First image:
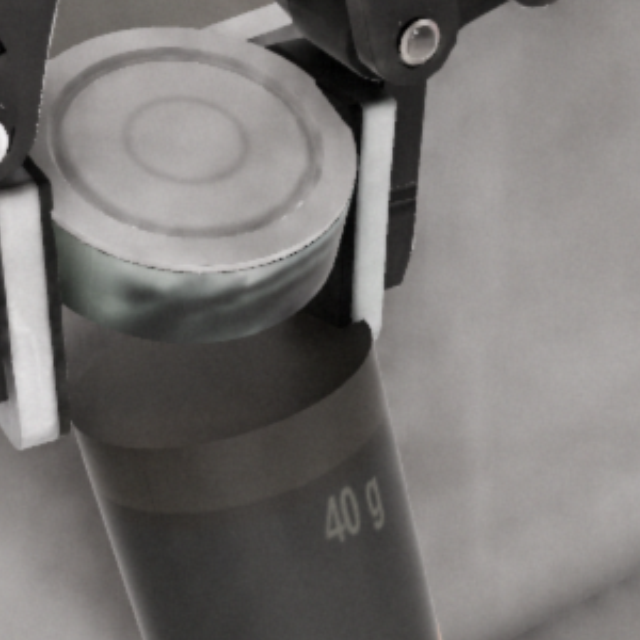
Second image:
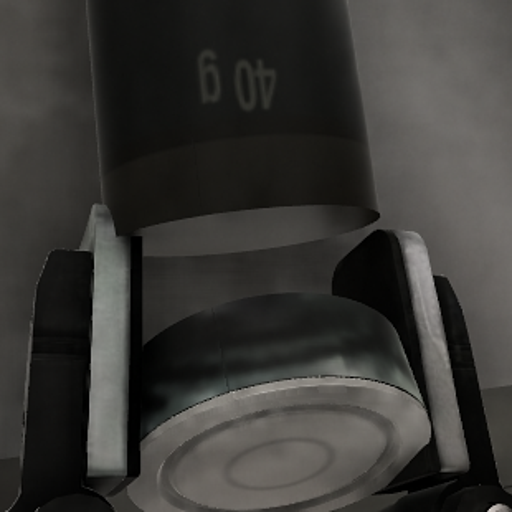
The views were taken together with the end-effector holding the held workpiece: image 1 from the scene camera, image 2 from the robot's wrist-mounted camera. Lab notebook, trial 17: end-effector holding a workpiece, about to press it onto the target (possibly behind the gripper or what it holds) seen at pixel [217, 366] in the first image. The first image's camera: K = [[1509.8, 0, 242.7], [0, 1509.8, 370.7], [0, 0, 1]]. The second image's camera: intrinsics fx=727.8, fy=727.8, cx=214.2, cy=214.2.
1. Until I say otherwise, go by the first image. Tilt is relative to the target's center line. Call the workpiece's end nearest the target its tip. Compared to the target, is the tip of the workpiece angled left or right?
Left.
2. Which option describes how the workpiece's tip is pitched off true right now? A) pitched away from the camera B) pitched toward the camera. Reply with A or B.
A
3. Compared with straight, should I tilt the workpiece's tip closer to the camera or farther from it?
Closer to the camera.
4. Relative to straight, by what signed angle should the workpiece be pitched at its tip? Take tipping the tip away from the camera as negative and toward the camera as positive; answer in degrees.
+29.1°
